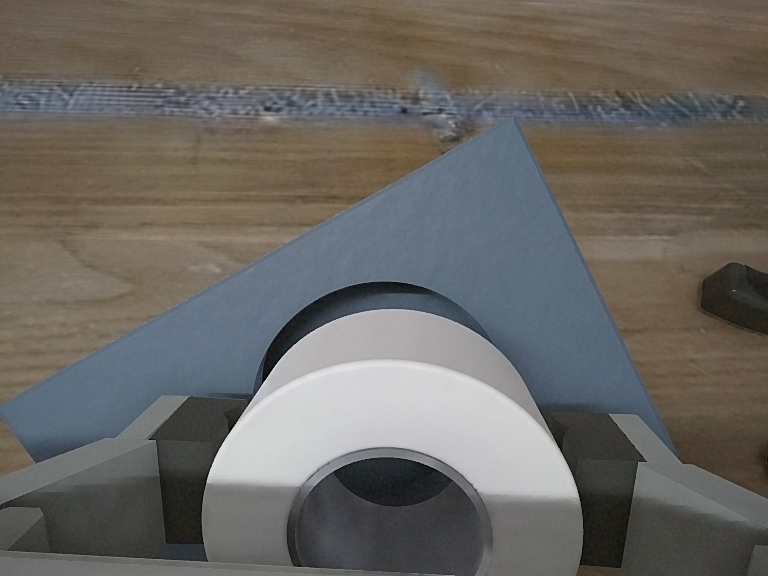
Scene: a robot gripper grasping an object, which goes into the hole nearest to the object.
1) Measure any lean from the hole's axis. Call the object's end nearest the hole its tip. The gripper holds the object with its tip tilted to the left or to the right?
The tip is tilted to the right.

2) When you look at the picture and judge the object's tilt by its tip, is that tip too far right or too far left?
The tip is too far right.

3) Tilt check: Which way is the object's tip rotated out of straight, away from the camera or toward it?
The tip is rotated 3° toward the camera.

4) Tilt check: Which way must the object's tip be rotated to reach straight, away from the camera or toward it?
The tip must be rotated 3° away from the camera.

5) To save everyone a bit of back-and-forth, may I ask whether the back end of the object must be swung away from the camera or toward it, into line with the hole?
Toward

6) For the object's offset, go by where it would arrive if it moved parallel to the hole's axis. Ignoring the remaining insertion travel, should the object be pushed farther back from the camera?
No.
